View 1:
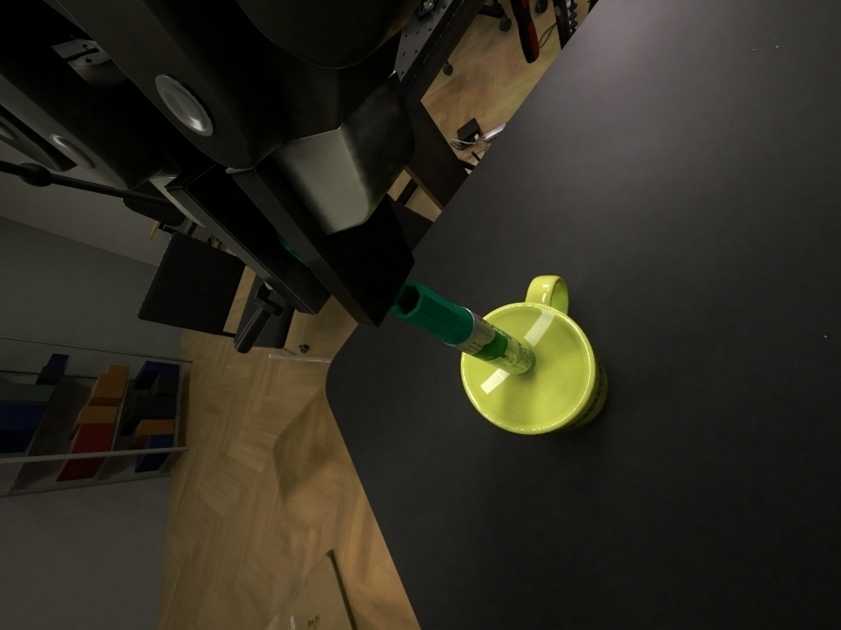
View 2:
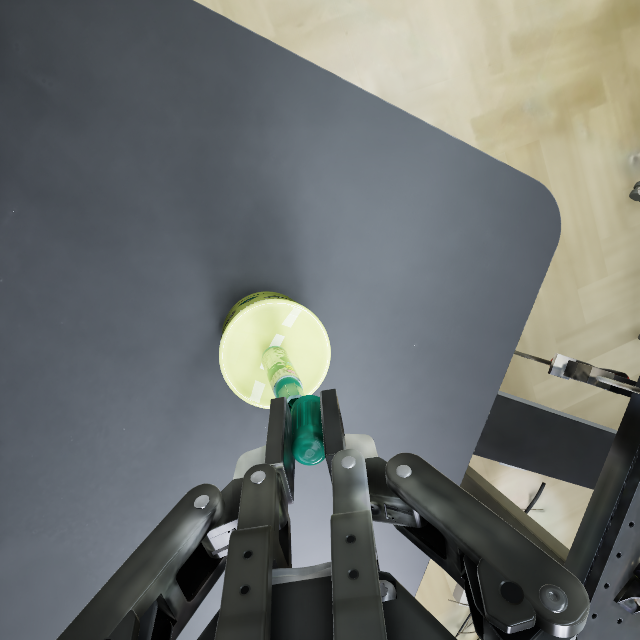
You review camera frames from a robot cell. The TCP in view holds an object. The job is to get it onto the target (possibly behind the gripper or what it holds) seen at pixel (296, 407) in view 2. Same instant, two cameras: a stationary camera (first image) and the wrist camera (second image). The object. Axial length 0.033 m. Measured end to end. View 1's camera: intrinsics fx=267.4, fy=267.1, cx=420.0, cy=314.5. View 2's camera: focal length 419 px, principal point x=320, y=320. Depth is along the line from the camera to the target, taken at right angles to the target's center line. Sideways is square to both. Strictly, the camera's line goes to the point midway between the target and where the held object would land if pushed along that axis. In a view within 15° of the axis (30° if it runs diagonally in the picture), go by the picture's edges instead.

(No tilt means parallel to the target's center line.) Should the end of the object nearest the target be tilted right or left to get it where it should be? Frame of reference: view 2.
left

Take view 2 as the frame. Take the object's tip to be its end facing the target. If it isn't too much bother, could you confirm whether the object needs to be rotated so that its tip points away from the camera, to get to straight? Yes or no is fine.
Yes

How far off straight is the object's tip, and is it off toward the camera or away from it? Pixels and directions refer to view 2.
5°, toward the camera
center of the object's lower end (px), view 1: x=380, y=289
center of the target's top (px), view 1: x=406, y=299
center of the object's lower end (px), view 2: x=310, y=411
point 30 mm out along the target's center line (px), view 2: x=306, y=430
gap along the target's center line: 6.6 mm
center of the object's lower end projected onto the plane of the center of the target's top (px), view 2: x=307, y=406
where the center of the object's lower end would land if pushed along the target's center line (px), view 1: x=394, y=296
